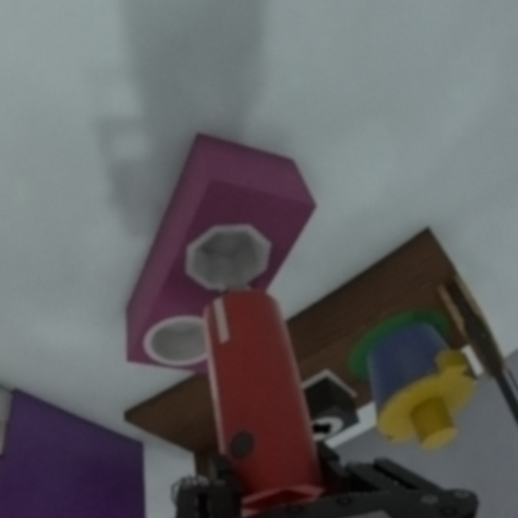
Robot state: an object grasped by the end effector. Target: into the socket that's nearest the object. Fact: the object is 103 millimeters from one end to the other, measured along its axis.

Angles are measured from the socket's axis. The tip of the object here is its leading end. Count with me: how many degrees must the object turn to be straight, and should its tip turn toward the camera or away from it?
6 degrees, away from the camera.
